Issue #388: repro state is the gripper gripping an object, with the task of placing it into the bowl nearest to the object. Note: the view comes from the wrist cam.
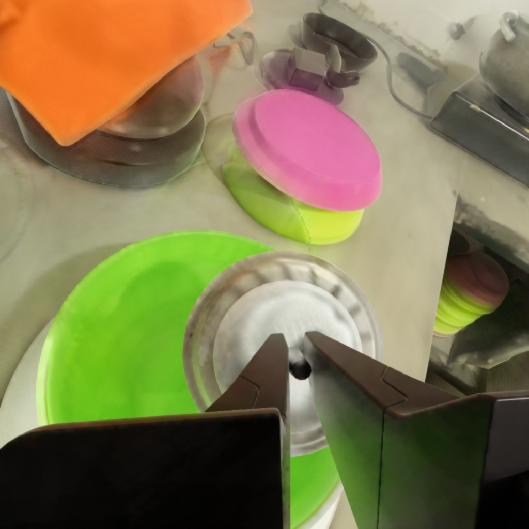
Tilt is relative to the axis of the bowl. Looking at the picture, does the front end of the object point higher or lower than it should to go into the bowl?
higher

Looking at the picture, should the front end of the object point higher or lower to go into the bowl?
lower

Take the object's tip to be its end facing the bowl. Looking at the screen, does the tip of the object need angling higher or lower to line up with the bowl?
Lower

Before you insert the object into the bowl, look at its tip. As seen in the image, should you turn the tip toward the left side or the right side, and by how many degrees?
The left side, 15 degrees

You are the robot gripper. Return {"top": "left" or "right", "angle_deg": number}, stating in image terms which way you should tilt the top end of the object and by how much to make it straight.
{"top": "right", "angle_deg": 15}

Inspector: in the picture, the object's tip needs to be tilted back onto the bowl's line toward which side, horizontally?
Left

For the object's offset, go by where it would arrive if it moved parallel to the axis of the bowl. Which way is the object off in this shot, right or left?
It's off to the right.

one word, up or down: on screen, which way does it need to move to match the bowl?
up

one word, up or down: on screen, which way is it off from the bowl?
down

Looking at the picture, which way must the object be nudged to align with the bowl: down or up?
Up
